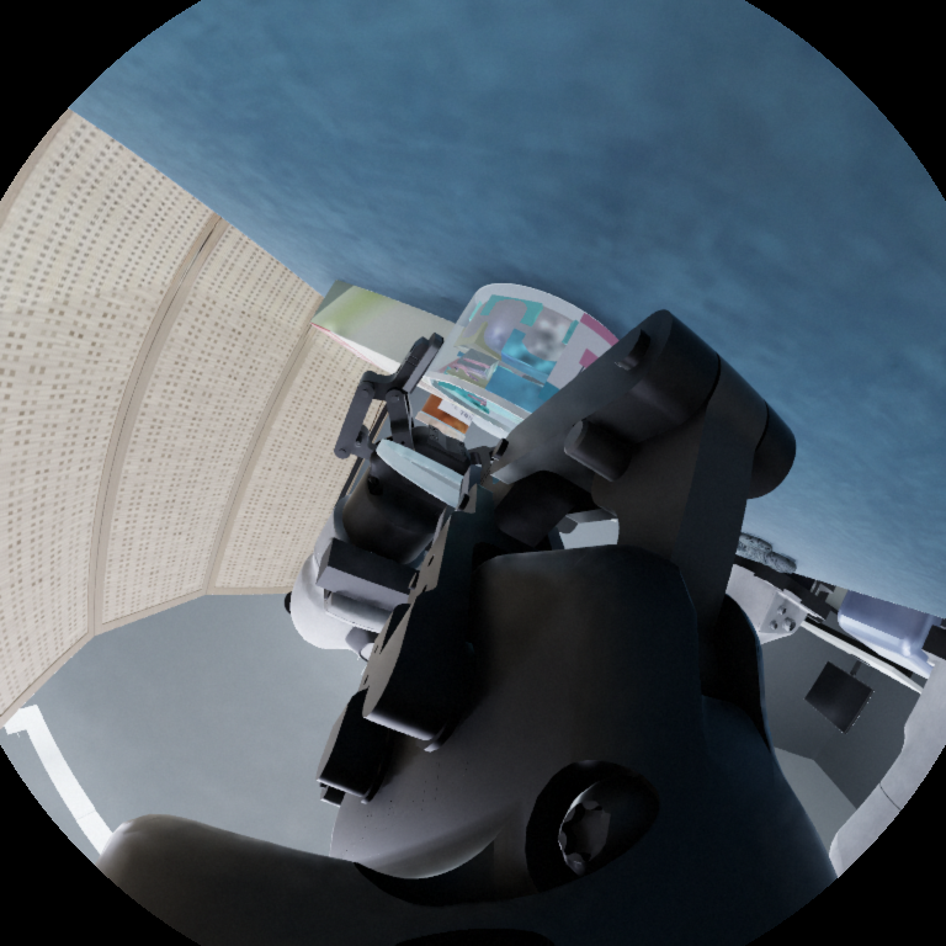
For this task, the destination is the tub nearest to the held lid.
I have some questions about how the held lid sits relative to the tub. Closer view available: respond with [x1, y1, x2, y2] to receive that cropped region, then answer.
[360, 250, 730, 620]
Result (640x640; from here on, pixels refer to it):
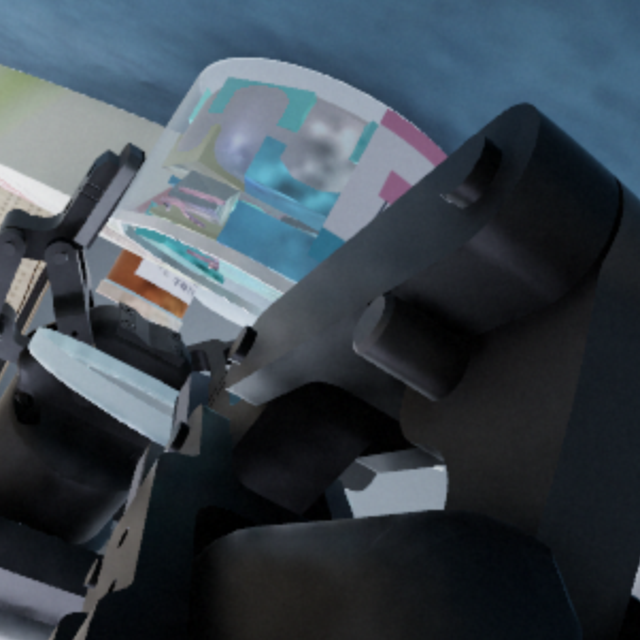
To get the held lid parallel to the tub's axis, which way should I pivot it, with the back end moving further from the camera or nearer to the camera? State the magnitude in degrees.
further, 0.7°
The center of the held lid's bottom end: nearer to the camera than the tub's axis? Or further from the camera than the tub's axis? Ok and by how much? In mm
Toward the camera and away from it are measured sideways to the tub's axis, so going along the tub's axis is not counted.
Unclear from this view: somewhere between 28.0 mm nearer and 4.0 mm nearer. A closer look or another angle would help.
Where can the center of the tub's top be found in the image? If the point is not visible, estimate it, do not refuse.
[251, 299]
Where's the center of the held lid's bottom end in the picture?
[197, 413]
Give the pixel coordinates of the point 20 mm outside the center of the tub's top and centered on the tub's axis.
[220, 357]
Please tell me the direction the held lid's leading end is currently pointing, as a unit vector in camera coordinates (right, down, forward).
[0.48, -0.87, -0.04]
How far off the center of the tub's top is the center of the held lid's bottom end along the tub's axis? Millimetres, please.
37.2 mm
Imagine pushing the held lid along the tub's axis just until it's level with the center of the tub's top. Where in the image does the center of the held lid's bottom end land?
[258, 299]
